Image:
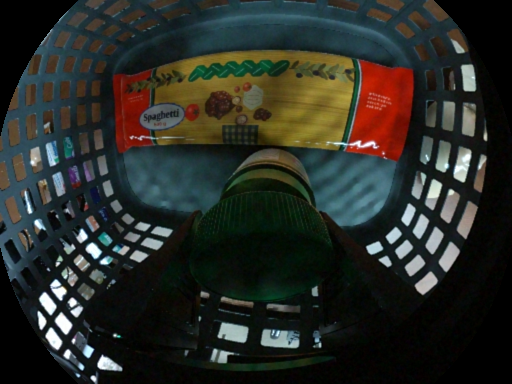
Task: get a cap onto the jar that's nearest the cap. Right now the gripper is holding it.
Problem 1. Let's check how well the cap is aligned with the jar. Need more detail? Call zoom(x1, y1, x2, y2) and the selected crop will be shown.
zoom(140, 150, 370, 380)
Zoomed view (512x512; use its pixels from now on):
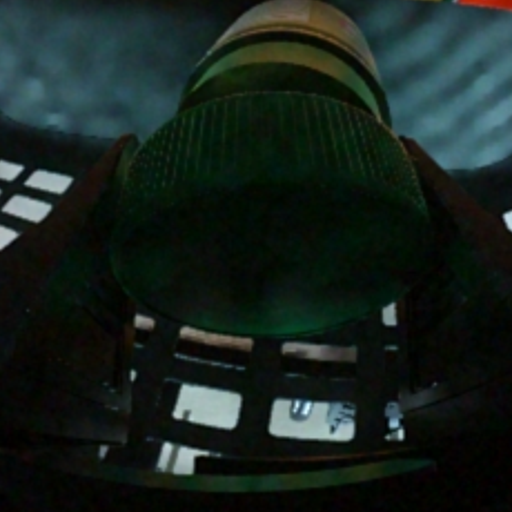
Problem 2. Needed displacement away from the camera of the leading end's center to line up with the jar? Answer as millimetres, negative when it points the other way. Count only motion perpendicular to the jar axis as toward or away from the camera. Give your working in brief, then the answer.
Leading end at [269, 209], jar at [275, 170]
Gap along the axis ≈ 15.2 mm
Pushed straight on, it lands at [277, 173]
Its miss has a component of 2.3 px further from the camera
Scale that way ≈ 3.11 px/mm
Offset = 2.3 / 3.11 = 0.7 mm
So: -0.7
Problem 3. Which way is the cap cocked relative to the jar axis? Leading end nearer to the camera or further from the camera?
nearer
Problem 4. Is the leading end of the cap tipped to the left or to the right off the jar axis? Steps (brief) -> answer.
Leading end at [269, 209]
20 mm back along its center line: [273, 285]
If it were straight, that would be at [256, 273]
The difference has a component of 19.9 px to the right
At about 5.08 px/mm, that's 19.9 / 5.08 = 3.9 mm
Its rear end leans asin(3.9 / 20) = 11° that way, so its leading end points to the left
So: left
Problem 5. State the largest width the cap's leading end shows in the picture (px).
286
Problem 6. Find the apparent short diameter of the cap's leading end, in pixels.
187
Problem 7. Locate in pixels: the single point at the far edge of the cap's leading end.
[250, 278]
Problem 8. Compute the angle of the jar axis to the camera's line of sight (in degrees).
35
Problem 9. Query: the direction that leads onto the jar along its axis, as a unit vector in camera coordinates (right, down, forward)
[0.15, -0.39, 0.91]
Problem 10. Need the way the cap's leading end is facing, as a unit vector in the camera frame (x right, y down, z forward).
[-0.02, -0.57, 0.82]
